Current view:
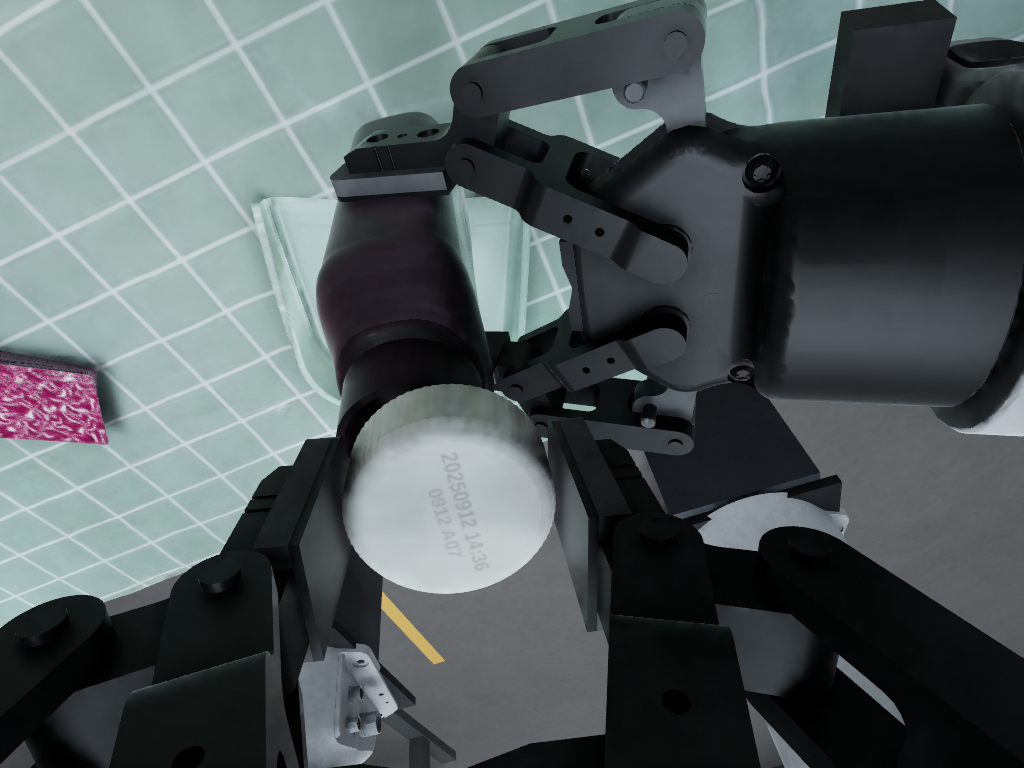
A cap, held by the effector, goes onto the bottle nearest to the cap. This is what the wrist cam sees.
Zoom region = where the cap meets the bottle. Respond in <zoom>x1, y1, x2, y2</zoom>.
<zoom>200, 230, 630, 660</zoom>
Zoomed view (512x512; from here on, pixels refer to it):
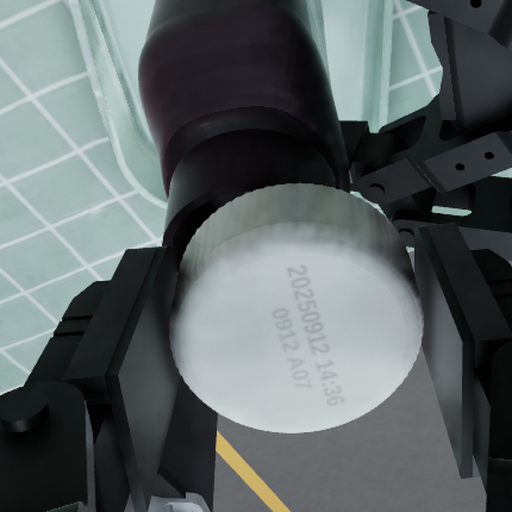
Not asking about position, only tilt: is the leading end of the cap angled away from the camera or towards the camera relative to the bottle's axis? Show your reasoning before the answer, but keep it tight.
If it were straight, the cap would be seen about 47° from end-on
It's seen about 34° from end-on
Its back end leans 47 - 34 = 13° towards the camera, so its leading end points away from the camera
So: Away
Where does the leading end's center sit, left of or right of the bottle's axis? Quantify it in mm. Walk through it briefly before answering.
Leading end at (297, 286), bottle at (253, 253)
Gap along the axis ≈ 12.9 mm
Pushed straight on, it lands at (294, 236)
Its miss has a component of 41.2 px right
Scale that way ≈ 5.19 px/mm
Offset = 41.2 / 5.19 = 7.9 mm
So: 7.9 mm right
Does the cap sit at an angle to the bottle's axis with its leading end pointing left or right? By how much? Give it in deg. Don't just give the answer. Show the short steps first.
Leading end at (297, 286)
10 mm back along its center line: (298, 320)
If it were straight, that would be at (299, 330)
The difference has a component of 1.3 px left
At about 6.0 px/mm, that's 1.3 / 6.0 = 0.2 mm
Its back end leans asin(0.2 / 10) = 1° that way, so its leading end points right
So: 1° right
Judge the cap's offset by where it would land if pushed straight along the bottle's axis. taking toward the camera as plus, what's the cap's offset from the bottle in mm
+4.1 mm
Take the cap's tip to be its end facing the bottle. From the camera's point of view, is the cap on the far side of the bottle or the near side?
The near side
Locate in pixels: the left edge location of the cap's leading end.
(178, 289)
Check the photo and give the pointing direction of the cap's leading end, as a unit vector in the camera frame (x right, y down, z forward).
[-0.11, -0.44, 0.89]
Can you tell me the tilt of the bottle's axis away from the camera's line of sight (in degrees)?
44
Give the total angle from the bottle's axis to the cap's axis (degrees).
13
